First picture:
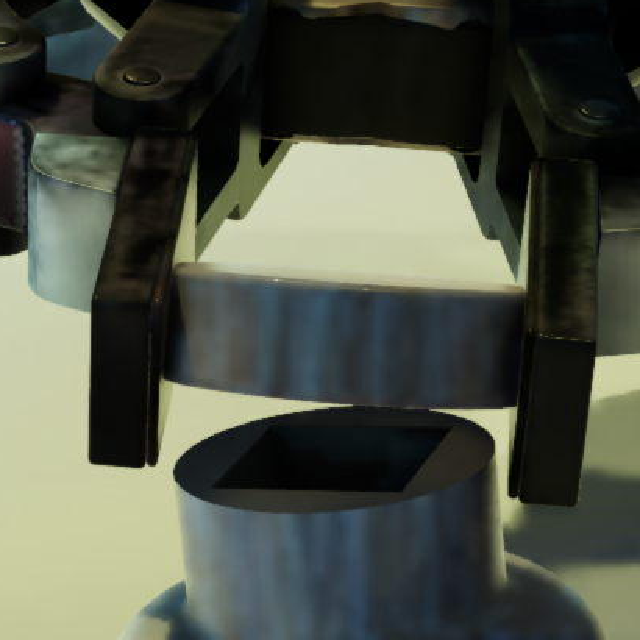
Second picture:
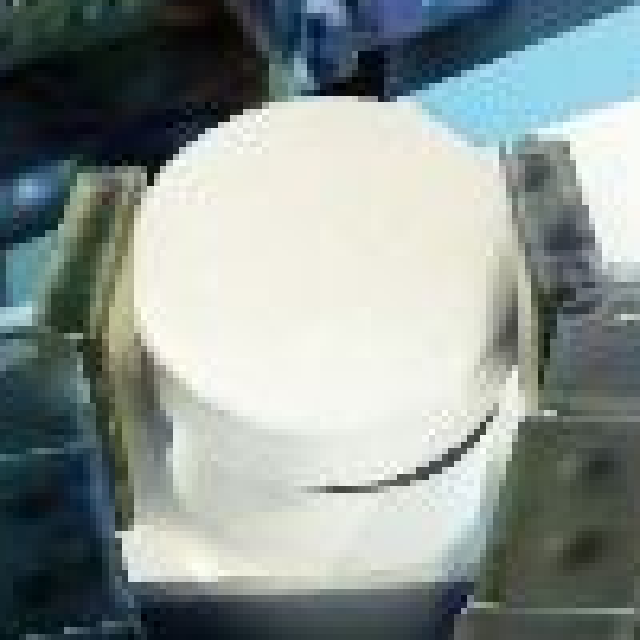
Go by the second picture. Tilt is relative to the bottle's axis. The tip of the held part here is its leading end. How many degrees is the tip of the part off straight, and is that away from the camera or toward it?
14.6°, away from the camera

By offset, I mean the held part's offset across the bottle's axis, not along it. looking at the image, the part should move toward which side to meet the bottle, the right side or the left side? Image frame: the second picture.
the right side

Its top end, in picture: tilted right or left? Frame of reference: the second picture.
left
